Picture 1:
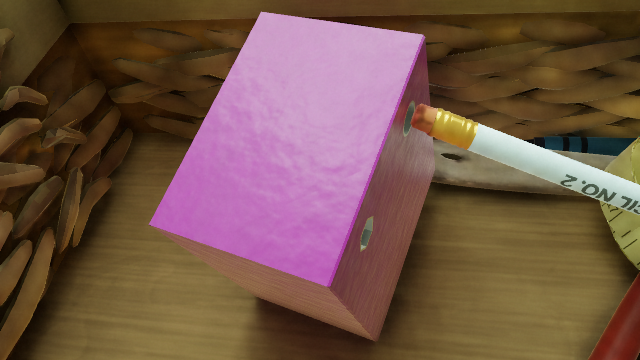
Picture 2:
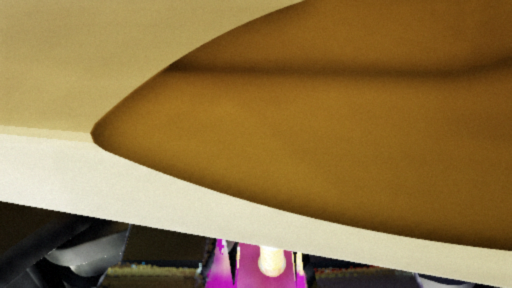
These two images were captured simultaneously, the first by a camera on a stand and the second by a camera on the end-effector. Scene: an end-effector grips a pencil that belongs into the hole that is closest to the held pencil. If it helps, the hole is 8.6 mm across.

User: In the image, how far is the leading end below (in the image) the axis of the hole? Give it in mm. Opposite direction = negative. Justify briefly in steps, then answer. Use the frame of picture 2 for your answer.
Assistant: Leading end at (272,270), hole at (272,262)
Gap along the axis ≈ 1.7 mm
Pushed straight in, it lands at (272,271)
Its miss has a component of 8.7 px toward the bottom of the picture
Scale that way ≈ 2.84 px/mm
Offset = 8.7 / 2.84 = 3.1 mm
Answer: +3.1
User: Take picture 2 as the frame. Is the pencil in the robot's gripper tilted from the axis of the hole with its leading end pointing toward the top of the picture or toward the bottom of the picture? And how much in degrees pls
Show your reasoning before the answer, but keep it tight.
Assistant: Leading end at (272,270)
10 mm back along its center line: (272,252)
If it were straight, that would be at (273,263)
The difference has a component of 11.0 px toward the top of the picture
At about 2.99 px/mm, that's 11.0 / 2.99 = 3.7 mm
Its tail end leans asin(3.7 / 10) = 22° that way, so its leading end points toward the bottom of the picture
Answer: Down, 22°
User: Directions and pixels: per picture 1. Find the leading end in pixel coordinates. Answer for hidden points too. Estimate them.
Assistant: (414,114)
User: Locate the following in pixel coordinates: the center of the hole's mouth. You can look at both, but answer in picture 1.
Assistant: (409,118)
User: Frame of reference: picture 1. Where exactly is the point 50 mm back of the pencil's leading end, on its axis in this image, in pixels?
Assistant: (592,182)
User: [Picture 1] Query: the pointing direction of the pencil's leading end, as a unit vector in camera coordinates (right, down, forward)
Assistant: [-0.93, -0.36, 0.00]
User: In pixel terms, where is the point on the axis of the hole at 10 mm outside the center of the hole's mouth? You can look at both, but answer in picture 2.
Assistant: (272,255)
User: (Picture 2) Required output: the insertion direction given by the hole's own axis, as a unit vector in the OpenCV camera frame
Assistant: [0.03, 0.47, 0.88]
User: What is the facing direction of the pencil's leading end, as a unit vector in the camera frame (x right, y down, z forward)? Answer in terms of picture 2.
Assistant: [0.05, 0.76, 0.65]
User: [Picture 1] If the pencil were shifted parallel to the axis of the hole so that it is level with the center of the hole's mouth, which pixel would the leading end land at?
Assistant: (408,113)
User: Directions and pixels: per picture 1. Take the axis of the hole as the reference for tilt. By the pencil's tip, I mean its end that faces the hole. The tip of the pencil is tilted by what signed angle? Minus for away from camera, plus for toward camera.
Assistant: +20°
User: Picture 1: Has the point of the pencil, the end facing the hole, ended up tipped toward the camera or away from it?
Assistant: Toward the camera
